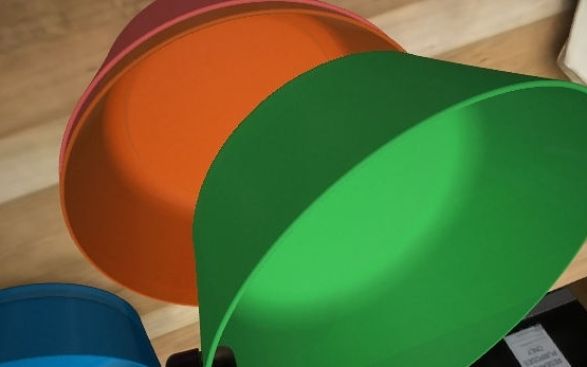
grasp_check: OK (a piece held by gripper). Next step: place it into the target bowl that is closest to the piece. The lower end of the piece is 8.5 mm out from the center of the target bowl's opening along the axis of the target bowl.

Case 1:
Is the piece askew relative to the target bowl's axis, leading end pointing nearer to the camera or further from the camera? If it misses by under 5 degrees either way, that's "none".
none
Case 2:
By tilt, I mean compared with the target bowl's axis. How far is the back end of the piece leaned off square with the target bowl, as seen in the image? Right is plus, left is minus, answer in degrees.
10°
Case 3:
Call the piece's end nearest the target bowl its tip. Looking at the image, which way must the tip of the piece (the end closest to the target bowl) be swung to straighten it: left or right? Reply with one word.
right
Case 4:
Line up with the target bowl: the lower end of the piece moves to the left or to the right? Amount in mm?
left, 20.0 mm
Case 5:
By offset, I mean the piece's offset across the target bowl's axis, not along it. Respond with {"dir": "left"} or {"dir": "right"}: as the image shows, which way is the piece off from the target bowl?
{"dir": "right"}
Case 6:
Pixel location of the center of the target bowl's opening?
(269, 194)
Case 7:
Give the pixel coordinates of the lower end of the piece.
(338, 197)
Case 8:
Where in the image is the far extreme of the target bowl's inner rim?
(317, 280)
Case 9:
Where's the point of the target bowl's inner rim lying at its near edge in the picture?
(180, 36)
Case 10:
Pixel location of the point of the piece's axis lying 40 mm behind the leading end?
(415, 284)
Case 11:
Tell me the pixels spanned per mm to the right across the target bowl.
3.1
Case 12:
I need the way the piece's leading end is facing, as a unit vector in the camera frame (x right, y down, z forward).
[-0.47, -0.60, 0.65]
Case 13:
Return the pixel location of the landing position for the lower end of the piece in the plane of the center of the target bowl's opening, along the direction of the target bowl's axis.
(329, 180)
